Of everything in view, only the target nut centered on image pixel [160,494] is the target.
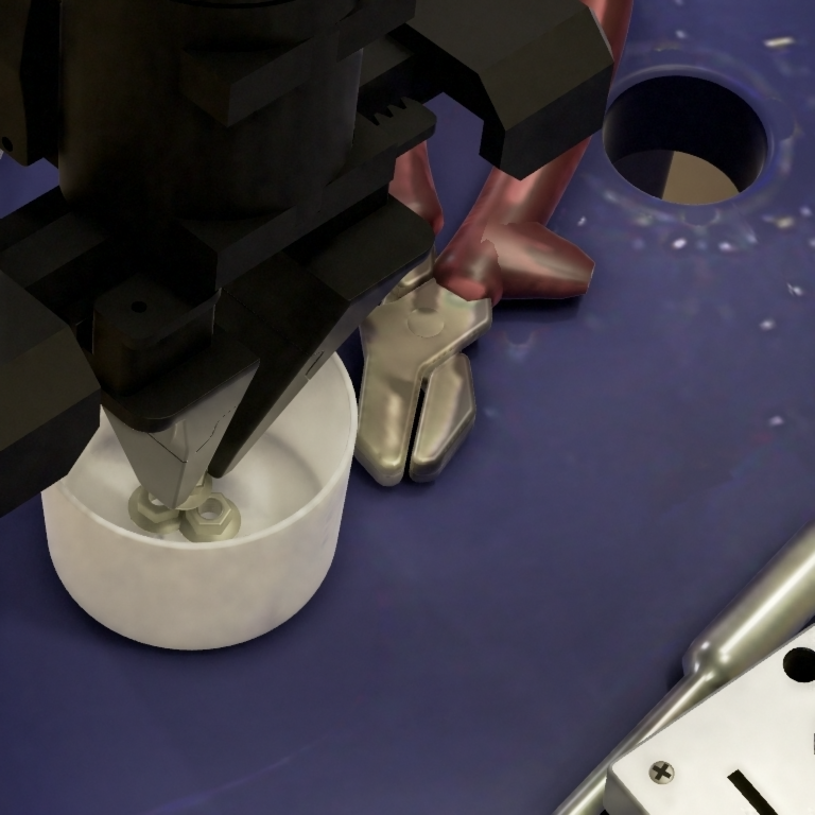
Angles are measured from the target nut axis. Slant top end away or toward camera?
away
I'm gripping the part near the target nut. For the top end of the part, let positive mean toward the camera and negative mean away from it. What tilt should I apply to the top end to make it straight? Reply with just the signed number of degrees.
-5
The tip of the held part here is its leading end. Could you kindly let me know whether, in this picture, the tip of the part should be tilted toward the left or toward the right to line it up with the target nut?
The tip should be tilted toward the right.
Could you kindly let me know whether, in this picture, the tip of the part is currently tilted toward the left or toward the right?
The tip is tilted toward the left.
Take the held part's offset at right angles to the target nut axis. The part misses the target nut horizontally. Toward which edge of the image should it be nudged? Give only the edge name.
left
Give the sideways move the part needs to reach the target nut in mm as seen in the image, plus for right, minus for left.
-4 mm
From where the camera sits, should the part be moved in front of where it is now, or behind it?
in front
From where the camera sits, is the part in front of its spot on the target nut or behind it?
behind
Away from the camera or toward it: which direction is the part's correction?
Toward the camera.
